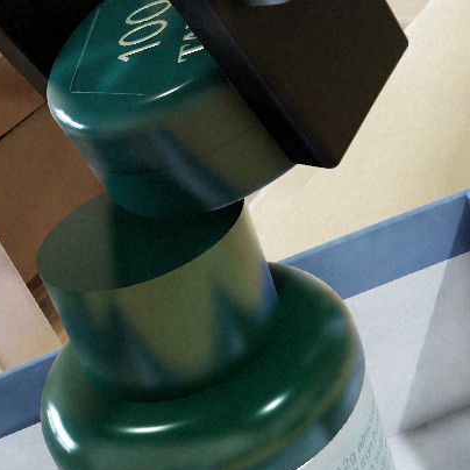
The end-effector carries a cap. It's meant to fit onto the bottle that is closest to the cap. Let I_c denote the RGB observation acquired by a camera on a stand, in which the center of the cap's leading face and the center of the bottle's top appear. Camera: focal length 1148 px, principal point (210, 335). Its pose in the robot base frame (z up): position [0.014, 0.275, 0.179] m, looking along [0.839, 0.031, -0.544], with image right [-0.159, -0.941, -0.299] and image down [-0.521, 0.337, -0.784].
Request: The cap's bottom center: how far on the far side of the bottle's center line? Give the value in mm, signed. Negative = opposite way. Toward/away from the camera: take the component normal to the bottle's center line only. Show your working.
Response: Bottom at (226, 121), bottle at (139, 226)
Gap along the axis ≈ 6.9 mm
Pushed straight on, it lands at (240, 162)
Its miss has a component of 25.2 px away from the camera
Scale that way ≈ 3.08 px/mm
Offset = 25.2 / 3.08 = 8.2 mm
Answer: 8.2
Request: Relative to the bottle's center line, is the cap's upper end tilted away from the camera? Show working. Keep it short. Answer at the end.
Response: If it were straight, the cap would be seen about 67° from end-on
It's seen about 59° from end-on
Its upper end leans 67 - 59 = 8° towards the camera, so its bottom points away from the camera
Answer: No
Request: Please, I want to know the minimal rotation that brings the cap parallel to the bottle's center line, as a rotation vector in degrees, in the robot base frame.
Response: [11, 8, 0]
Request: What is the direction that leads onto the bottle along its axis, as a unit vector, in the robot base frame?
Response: [0.00, 0.00, -1.00]
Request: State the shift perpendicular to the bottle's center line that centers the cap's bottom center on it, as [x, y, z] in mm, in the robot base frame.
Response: [-8.3, 16.7, 0.0]
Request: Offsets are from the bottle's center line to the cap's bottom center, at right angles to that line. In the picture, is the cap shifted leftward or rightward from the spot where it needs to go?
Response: It's shifted rightward.
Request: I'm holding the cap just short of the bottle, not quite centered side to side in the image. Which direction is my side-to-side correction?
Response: Leftward.
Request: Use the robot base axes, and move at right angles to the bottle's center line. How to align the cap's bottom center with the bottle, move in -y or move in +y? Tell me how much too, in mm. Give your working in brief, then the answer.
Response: Move right ≈ -16.8 mm, along [0.01, -1.00, 0.00]
Move away from the camera ≈ -8.2 mm, along [1.00, 0.01, 0.00]
y: -16.8 × -1.0 + -8.2 × 0.01 = 16.7 mm
Answer: +y, 16.7 mm
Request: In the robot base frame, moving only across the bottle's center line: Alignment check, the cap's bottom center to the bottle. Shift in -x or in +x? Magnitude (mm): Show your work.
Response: Move right ≈ -16.8 mm, along [0.01, -1.00, 0.00]
Move away from the camera ≈ -8.2 mm, along [1.00, 0.01, 0.00]
x: -16.8 × 0.01 + -8.2 × 1.0 = -8.4 mm
Answer: -x, 8.4 mm
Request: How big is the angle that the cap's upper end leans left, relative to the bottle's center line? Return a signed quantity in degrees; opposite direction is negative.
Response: 11
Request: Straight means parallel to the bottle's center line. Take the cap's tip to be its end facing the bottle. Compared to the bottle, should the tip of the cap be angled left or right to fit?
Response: Left.
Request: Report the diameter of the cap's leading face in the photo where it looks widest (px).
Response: 278 px
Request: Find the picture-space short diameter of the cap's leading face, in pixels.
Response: 145 px
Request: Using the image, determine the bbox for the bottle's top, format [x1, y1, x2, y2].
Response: [35, 169, 243, 292]
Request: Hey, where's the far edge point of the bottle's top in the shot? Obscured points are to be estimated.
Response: (127, 181)
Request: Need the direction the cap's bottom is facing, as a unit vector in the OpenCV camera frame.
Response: [0.44, 0.63, 0.64]
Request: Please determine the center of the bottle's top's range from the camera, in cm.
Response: 16.3 cm
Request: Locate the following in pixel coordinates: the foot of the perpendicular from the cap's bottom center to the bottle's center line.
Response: (122, 184)
